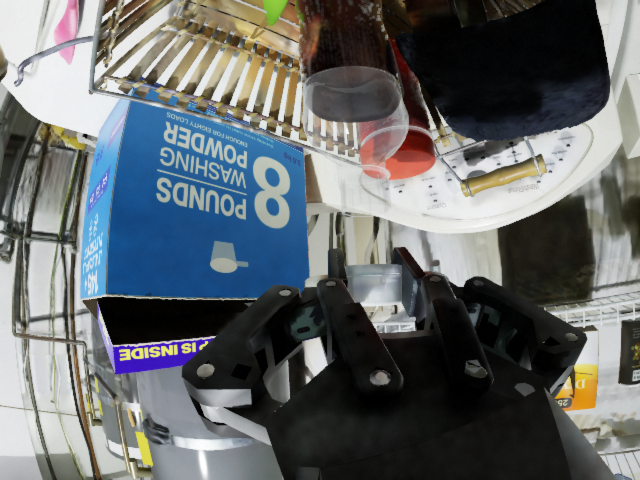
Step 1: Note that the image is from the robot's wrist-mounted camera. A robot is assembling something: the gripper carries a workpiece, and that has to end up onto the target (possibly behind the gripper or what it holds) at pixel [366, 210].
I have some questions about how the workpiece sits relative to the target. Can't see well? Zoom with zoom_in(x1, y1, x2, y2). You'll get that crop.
zoom_in(270, 160, 440, 330)
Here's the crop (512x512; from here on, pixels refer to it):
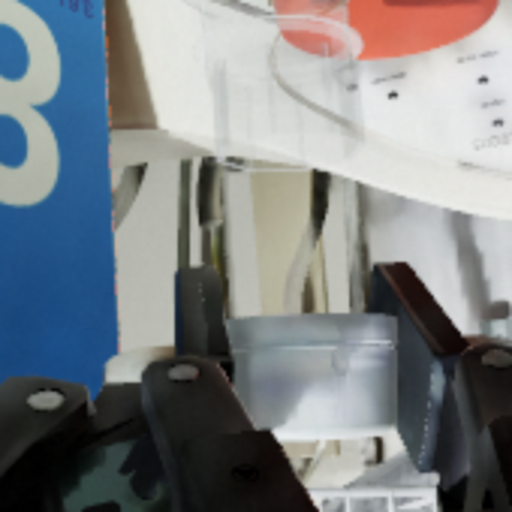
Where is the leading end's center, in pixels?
(305, 320)
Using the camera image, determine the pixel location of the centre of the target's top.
(289, 153)
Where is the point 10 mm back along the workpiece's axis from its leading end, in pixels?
(307, 380)
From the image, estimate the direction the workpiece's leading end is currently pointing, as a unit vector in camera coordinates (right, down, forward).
[-0.01, -0.99, 0.17]
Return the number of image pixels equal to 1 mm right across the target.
5.8
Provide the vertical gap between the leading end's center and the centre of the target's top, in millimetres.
29.0 mm
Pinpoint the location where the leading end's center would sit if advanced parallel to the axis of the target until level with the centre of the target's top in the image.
(294, 155)
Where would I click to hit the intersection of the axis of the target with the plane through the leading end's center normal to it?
(300, 320)
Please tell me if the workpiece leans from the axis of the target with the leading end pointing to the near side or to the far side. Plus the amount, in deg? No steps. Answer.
near side, 1 deg
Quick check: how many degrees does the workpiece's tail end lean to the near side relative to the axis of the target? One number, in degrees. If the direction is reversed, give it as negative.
-1
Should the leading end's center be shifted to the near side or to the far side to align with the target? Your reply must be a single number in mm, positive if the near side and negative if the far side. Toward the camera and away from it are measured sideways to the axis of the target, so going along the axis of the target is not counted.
+1.5
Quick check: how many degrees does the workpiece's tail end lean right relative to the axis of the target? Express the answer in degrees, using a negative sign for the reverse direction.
-2
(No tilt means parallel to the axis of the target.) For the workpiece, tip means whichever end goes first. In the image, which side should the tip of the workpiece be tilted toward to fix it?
Left
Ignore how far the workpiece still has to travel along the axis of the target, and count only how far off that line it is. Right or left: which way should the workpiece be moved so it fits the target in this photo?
left
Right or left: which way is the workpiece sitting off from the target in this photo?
right
